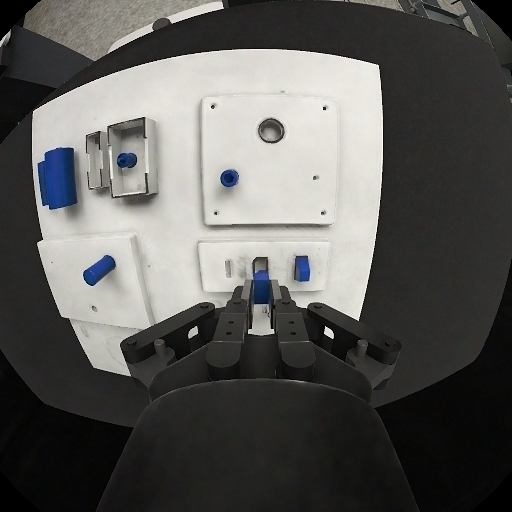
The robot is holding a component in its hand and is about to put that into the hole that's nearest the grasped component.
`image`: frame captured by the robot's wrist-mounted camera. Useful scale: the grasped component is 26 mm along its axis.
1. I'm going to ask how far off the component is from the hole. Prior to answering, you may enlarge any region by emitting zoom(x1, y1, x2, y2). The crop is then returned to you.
zoom(210, 230, 310, 330)
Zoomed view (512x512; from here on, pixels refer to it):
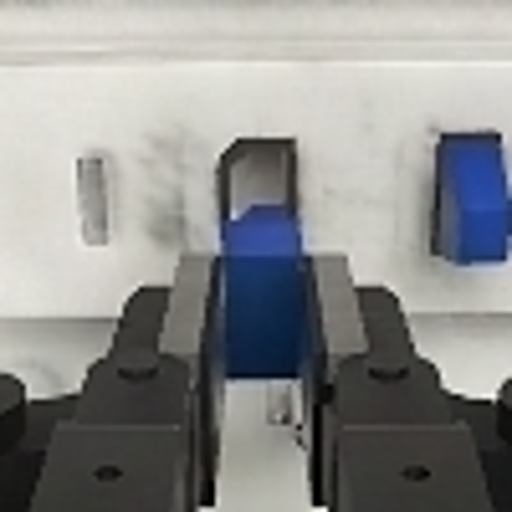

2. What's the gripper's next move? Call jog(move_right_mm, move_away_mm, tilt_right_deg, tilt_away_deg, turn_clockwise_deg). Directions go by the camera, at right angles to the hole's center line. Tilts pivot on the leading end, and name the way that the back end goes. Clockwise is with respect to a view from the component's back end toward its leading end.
jog(0.0, -5.4, -1, 4, 0)

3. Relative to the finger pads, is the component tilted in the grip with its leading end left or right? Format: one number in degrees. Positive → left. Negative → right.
2

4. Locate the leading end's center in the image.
(258, 253)

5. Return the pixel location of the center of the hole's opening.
(257, 199)

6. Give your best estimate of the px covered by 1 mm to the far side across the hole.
5.2

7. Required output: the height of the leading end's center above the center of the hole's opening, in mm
10

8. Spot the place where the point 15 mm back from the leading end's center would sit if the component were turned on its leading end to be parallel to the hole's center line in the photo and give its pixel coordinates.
(260, 296)

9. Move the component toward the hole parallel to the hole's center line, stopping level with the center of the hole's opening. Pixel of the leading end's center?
(258, 227)

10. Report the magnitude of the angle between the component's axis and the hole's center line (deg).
4
